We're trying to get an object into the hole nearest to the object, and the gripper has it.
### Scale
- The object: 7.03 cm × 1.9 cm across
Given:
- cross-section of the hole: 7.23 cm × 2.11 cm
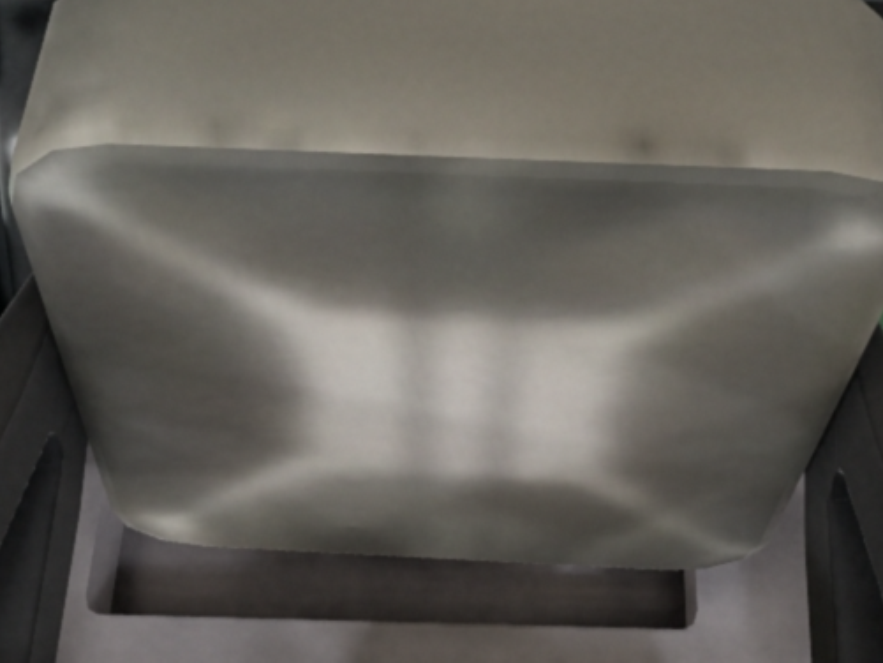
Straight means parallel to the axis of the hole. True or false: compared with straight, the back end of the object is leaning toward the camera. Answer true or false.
false

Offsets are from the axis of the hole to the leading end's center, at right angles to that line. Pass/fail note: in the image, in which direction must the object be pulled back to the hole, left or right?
Left

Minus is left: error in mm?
6 mm

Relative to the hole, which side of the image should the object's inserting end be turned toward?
Right
